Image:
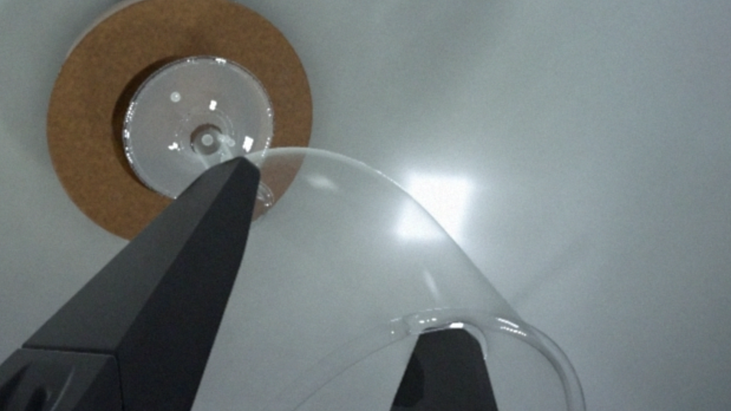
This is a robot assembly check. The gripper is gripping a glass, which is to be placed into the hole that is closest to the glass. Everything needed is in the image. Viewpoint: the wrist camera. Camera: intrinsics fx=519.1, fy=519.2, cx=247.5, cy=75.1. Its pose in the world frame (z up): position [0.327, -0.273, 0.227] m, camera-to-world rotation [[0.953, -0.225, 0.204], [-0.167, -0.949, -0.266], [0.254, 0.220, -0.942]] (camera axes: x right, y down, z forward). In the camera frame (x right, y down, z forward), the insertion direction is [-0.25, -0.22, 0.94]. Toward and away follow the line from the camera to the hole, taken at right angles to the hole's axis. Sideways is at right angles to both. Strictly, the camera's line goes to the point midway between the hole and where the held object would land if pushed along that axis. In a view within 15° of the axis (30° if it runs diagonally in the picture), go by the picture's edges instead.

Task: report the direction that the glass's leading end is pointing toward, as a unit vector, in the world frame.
[0.00, 0.00, -1.00]
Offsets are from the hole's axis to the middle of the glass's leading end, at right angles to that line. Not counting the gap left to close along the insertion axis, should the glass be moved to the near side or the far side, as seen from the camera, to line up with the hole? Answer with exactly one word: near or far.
far
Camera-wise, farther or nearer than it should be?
Nearer
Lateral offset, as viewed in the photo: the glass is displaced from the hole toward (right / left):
Right
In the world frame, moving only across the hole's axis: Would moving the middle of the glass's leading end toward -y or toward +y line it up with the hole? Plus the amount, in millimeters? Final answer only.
-y, 4 mm
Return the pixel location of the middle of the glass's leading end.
x=201, y=129
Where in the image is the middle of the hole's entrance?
x=188, y=127
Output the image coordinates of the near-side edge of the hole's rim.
x=155, y=61
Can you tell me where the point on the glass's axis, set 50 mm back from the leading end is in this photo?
x=231, y=186
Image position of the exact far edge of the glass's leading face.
x=231, y=190
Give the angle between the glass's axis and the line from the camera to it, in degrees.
21°
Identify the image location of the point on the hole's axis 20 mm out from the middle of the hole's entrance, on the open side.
x=196, y=144
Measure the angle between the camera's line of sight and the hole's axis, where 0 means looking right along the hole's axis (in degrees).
20°
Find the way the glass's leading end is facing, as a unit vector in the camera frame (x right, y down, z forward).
[-0.26, -0.22, 0.94]
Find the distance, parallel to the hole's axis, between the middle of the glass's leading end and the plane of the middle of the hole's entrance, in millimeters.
16 mm
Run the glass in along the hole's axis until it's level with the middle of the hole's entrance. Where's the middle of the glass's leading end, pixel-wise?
x=194, y=116
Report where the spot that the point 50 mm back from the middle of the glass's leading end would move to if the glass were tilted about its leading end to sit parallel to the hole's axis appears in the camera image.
x=231, y=186
